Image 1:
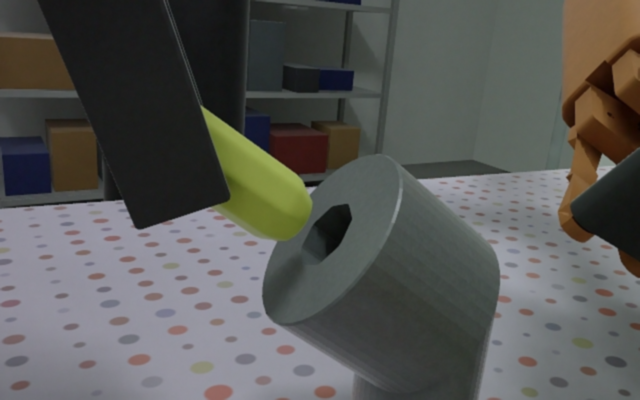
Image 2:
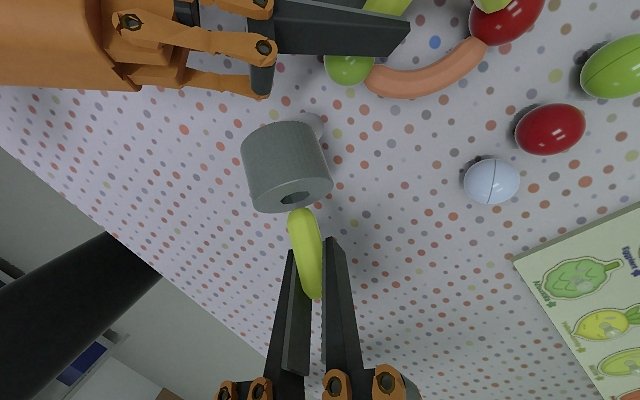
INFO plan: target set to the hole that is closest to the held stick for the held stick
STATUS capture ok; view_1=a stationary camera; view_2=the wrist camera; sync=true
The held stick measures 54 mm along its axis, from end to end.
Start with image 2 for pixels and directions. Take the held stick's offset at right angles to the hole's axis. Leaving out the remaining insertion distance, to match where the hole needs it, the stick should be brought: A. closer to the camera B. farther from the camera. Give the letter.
A
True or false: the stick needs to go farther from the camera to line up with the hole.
False
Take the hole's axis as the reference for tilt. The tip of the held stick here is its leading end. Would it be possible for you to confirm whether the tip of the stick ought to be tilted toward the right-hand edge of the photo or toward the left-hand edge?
It ought to be tilted toward the left-hand edge.
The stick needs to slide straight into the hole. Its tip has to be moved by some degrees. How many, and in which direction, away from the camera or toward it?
3 degrees, away from the camera.
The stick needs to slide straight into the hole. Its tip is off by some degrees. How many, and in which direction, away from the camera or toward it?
3 degrees, toward the camera.
